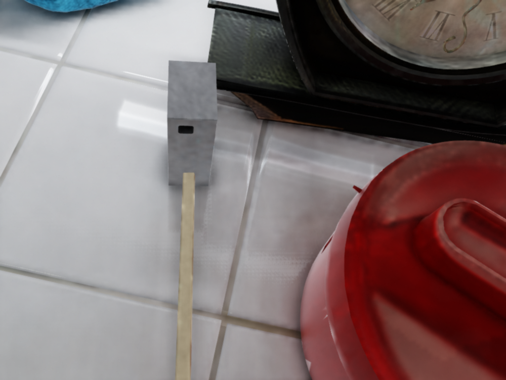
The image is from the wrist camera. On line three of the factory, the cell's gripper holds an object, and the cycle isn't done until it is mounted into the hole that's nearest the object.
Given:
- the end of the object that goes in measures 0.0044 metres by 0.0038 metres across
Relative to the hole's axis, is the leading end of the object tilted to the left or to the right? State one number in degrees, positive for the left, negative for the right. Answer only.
-1

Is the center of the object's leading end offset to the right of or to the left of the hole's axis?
Right

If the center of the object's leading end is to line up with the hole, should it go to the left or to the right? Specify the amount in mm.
Left, 1.3 mm

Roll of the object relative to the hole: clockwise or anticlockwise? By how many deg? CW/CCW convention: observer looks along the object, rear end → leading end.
Hard to tell from this view: somewhere between 8° clockwise and 28° anticlockwise. A closer look or another angle would help.

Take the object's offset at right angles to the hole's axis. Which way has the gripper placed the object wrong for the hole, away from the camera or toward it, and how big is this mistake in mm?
Away from the camera, 4.4 mm.

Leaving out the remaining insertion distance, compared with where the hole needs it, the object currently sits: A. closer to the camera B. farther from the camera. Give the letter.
B

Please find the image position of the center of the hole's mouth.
(185, 129)

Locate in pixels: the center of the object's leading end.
(189, 175)

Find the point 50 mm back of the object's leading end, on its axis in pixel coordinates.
(185, 303)

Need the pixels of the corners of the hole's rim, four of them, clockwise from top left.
(178, 125), (193, 126), (193, 133), (178, 133)

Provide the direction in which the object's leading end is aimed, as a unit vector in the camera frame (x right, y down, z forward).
[-0.04, -0.87, 0.49]

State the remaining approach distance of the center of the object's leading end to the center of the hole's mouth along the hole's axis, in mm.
17.9 mm

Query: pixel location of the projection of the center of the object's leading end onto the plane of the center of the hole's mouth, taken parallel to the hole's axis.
(189, 136)

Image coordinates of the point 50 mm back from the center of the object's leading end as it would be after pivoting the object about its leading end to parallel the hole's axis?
(188, 305)
